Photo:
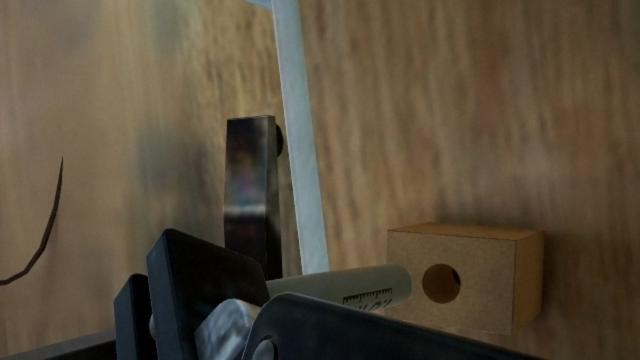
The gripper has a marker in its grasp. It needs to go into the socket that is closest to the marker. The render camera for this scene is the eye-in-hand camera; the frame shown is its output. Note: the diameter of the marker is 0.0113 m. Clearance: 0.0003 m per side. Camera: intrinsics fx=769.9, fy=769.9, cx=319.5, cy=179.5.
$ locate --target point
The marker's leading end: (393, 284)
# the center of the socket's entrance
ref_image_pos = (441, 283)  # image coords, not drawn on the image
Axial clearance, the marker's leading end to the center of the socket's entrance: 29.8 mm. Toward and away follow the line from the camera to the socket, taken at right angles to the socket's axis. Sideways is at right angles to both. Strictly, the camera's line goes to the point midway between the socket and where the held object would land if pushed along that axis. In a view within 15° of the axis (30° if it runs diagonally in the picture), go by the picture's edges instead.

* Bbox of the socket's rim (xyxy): [421, 263, 460, 303]
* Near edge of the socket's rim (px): (459, 276)
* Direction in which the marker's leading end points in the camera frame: [0.53, 0.03, 0.85]
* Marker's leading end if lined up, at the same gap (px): (406, 298)
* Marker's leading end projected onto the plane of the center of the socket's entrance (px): (429, 270)

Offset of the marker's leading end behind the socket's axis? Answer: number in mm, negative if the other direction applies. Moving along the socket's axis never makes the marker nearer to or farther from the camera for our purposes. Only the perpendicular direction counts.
2

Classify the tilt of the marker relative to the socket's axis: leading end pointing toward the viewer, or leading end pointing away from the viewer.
Toward

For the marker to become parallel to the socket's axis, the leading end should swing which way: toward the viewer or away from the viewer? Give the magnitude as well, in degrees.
4° away

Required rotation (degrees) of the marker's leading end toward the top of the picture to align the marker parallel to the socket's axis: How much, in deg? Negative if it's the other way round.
4

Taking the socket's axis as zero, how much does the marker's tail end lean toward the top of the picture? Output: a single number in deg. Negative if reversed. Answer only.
4

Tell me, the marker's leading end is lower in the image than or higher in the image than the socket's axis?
Higher
